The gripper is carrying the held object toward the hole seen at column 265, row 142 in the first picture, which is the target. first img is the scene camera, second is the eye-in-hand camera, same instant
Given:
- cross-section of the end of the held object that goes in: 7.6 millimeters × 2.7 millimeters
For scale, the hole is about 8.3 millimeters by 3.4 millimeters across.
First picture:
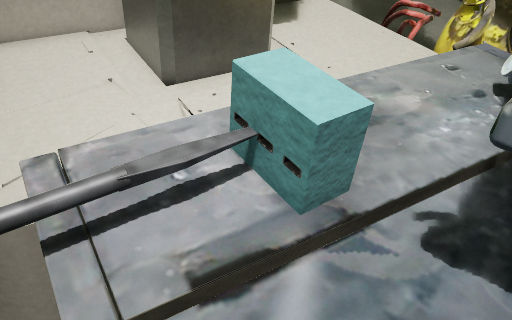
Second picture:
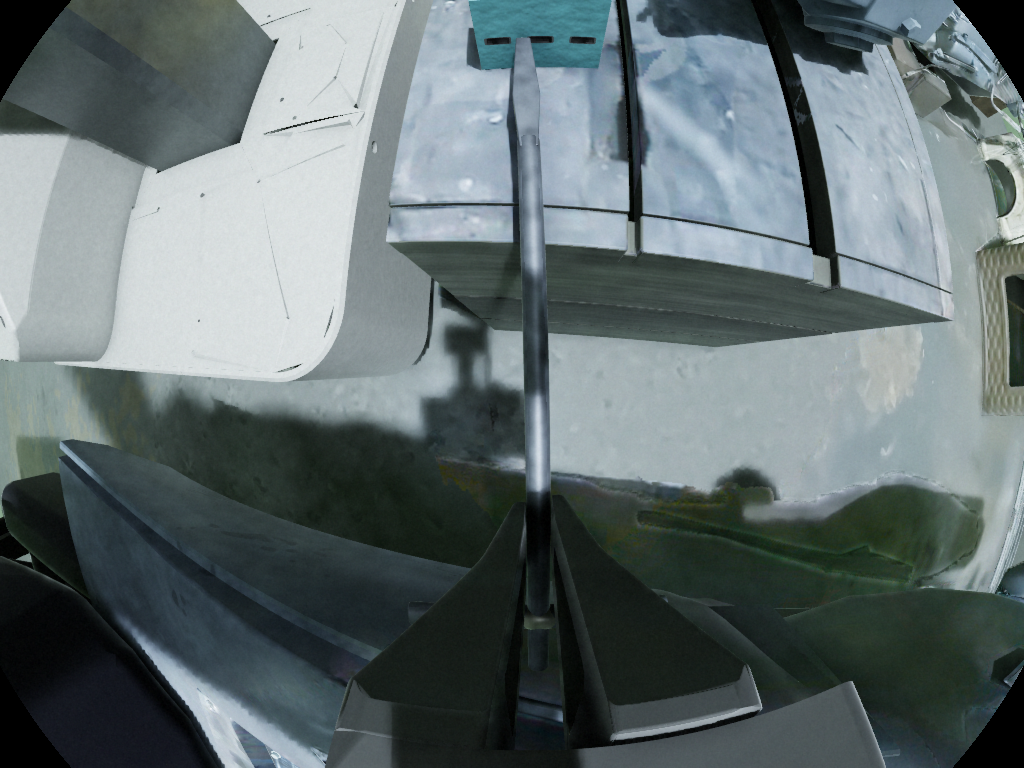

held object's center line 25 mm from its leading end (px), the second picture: (525, 85)
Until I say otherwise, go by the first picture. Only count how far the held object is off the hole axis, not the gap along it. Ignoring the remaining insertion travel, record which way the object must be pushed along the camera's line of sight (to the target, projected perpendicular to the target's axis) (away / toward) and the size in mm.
Toward, 3 mm
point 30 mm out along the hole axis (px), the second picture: (544, 97)
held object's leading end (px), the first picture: (253, 130)
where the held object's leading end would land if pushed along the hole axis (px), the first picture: (255, 130)
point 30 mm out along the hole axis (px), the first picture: (190, 170)
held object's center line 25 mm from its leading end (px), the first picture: (193, 152)
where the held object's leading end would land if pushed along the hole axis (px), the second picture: (522, 37)
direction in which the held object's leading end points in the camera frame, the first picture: [0.81, -0.32, 0.50]
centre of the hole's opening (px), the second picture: (540, 39)
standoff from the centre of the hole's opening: 1 mm
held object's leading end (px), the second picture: (523, 38)
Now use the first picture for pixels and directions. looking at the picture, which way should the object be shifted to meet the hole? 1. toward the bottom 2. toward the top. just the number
1
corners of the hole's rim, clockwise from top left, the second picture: (528, 36), (552, 36), (551, 42), (528, 42)
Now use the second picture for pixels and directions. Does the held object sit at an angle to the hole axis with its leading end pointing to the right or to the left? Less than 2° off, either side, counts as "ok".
ok
